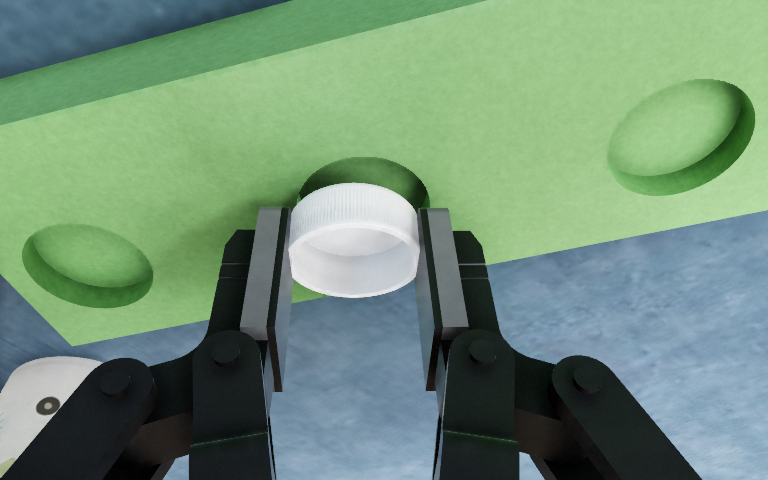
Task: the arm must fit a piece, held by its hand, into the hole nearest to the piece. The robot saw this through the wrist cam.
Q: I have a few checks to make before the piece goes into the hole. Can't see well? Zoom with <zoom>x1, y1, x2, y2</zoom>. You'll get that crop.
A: <zoom>220, 110, 490, 380</zoom>
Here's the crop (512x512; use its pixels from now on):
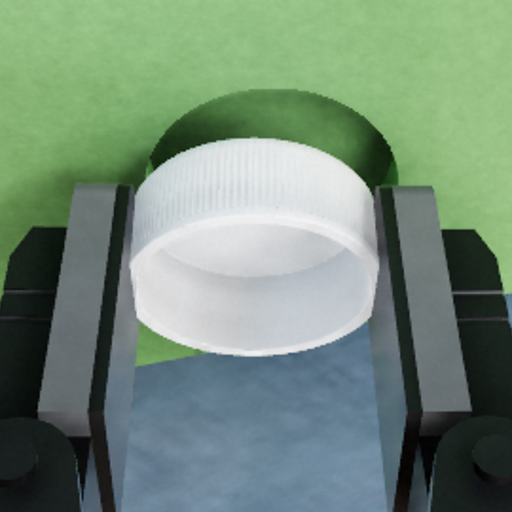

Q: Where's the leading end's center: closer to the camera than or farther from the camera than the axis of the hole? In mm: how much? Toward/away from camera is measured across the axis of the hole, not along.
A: Farther, 0.3 mm

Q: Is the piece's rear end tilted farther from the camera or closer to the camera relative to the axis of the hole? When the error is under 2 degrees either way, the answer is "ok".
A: Farther

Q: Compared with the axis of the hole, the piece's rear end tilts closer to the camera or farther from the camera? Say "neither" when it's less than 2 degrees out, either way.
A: Farther

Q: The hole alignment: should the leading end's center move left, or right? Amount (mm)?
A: Right, 2.4 mm
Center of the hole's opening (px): (272, 188)
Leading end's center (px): (254, 206)
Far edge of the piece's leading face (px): (255, 271)
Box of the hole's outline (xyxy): [145, 88, 398, 276]
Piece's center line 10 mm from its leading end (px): (254, 270)
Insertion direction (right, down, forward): [-0.03, -0.70, 0.71]
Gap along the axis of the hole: 3.0 mm
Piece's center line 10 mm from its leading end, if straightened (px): (254, 261)
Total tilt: 11 degrees
